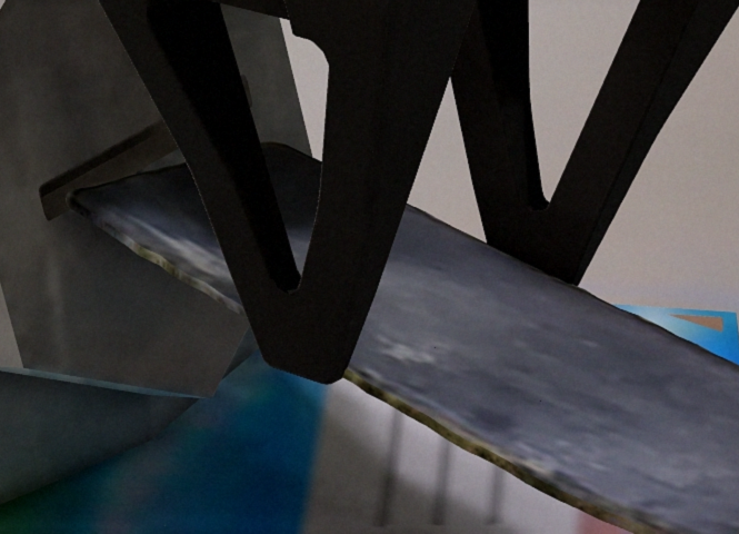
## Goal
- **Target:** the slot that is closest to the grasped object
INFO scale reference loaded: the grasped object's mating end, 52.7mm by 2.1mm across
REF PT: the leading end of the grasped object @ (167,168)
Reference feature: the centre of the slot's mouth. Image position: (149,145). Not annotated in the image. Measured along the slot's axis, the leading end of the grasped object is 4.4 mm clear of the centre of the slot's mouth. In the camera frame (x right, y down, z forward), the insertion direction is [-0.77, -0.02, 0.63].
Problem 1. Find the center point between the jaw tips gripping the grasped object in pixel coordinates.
(422,332)
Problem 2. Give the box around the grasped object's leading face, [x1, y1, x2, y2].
[60, 139, 266, 198]
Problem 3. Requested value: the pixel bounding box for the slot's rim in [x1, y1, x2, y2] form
[37, 73, 253, 222]
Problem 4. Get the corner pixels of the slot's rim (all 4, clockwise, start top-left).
(37,186), (245,73), (253,106), (46,222)
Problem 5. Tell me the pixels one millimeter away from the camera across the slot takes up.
3.9
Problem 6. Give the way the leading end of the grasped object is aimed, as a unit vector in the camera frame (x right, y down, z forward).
[-0.72, -0.38, 0.57]
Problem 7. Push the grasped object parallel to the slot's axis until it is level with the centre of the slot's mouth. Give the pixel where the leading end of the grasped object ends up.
(148,168)
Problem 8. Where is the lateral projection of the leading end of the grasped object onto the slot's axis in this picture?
(168,144)
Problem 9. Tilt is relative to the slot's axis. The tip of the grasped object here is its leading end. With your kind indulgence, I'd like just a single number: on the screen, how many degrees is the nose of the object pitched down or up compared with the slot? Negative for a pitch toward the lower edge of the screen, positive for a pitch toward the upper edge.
+21°
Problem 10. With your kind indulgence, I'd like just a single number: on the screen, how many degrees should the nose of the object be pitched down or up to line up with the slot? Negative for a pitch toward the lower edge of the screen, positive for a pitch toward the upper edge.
-21°
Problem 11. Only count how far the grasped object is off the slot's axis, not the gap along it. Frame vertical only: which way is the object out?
Toward the bottom
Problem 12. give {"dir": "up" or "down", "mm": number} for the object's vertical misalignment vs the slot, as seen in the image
{"dir": "down", "mm": 4.1}
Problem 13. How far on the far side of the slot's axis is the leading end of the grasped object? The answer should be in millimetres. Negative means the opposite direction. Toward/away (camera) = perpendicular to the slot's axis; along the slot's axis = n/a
-0.4
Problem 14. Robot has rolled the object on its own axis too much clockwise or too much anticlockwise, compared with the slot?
clockwise
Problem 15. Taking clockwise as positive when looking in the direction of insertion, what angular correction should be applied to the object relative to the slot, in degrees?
-9°
